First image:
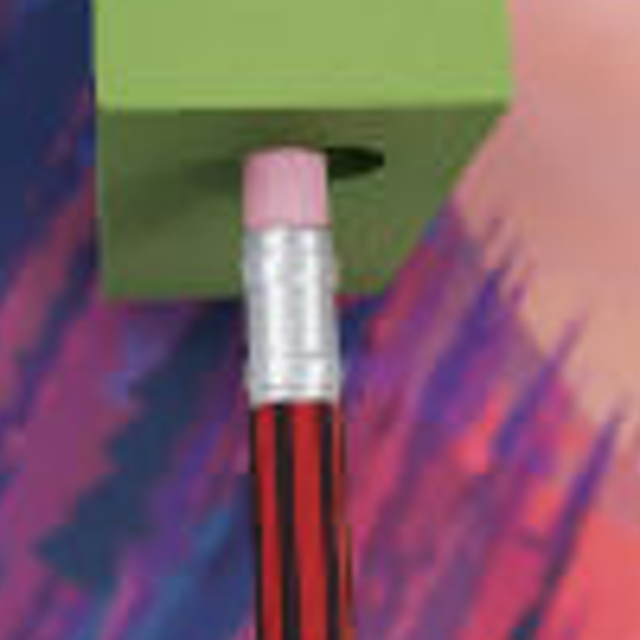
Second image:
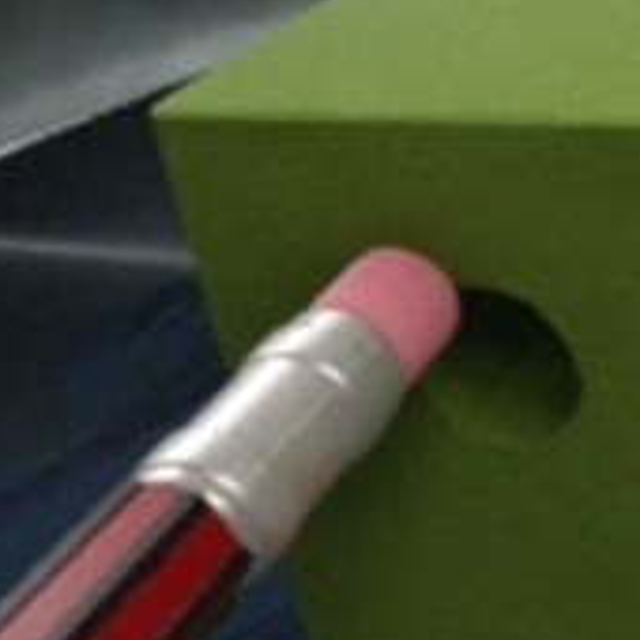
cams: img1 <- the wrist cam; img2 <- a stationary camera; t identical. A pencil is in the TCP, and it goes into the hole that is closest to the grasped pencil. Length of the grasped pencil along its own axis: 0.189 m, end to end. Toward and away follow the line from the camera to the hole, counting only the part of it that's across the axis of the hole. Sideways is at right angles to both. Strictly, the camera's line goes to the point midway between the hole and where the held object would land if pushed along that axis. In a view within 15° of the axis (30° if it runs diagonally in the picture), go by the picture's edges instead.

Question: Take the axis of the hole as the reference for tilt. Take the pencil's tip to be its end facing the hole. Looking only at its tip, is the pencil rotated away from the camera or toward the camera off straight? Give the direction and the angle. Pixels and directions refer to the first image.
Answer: Toward the camera, 3°

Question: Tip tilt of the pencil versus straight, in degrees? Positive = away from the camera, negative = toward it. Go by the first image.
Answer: -3°

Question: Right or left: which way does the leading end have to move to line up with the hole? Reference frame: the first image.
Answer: Right

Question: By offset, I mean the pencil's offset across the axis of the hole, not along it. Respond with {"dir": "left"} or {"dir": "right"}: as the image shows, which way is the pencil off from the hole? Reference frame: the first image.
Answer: {"dir": "left"}

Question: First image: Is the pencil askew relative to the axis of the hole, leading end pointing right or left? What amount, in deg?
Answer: 0 degrees

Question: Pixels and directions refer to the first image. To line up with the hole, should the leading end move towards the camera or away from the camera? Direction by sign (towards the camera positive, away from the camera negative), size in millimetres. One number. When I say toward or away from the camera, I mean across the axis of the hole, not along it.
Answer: -6.1

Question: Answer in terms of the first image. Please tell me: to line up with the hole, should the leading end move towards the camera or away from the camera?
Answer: Away
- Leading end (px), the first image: [284, 155]
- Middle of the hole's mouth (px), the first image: [321, 163]
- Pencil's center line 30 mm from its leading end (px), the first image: [299, 499]
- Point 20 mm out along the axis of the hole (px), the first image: [333, 379]
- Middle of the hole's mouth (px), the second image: [494, 369]
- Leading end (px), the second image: [410, 293]
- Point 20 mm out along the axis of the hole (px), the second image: [306, 587]
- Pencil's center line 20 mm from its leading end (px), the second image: [206, 515]
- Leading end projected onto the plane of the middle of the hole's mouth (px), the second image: [418, 285]
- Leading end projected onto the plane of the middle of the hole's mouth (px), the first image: [283, 146]

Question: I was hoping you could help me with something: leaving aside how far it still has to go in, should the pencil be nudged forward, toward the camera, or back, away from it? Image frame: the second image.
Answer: back

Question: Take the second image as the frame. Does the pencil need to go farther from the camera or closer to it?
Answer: Farther from the camera, by 0.9 mm.
